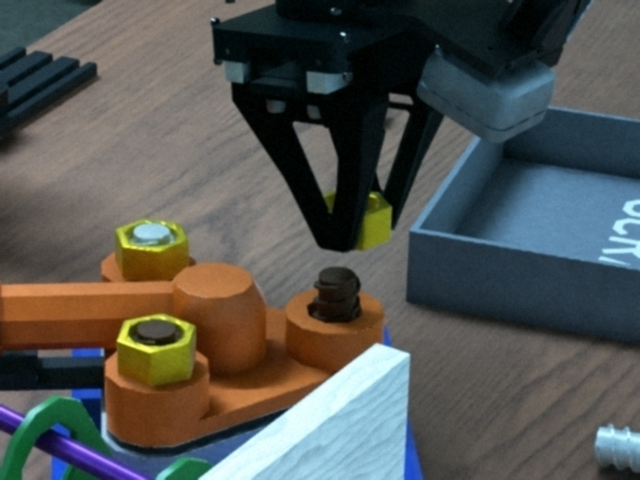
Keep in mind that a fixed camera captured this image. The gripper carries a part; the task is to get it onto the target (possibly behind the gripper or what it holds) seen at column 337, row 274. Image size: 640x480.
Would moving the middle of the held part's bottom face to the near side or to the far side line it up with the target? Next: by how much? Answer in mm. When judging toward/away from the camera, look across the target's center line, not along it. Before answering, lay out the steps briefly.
Bottom at [350, 236], target at [337, 274]
Gap along the axis ≈ 16.5 mm
Pushed straight on, it lands at [349, 271]
Its miss has a component of 3.5 px to the far side
Scale that way ≈ 1.07 px/mm
Offset = 3.5 / 1.07 = 3.3 mm
Answer: 3.3 mm to the near side
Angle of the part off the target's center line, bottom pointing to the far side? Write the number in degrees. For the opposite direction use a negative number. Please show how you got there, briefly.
Bottom at [350, 236]
10 mm back along its center line: [351, 214]
If it were straight, that would be at [351, 215]
The difference has a component of 0.8 px to the far side
At about 1.03 px/mm, that's 0.8 / 1.03 = 0.8 mm
Its rear end leans asin(0.8 / 10) = 5° that way, so its bottom points to the near side
Answer: -5
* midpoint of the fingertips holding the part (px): [357, 237]
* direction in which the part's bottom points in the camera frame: [-0.02, 0.93, 0.37]
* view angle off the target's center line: 63 degrees
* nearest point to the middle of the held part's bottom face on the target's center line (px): [338, 239]
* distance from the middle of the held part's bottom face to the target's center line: 6.1 mm
